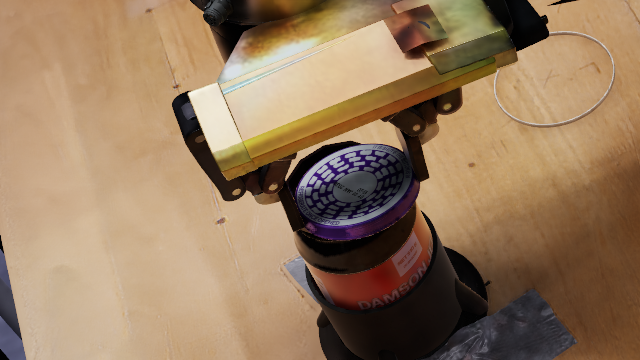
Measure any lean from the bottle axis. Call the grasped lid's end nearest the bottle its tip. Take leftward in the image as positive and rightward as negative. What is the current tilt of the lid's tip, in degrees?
5°

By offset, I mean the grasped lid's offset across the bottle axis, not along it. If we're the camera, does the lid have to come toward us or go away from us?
away from us

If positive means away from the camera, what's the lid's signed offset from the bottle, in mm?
-25.1 mm

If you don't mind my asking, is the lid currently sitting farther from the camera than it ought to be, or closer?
closer

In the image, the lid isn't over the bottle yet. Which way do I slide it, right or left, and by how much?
Left, 8.2 mm

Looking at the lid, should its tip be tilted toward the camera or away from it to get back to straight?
away
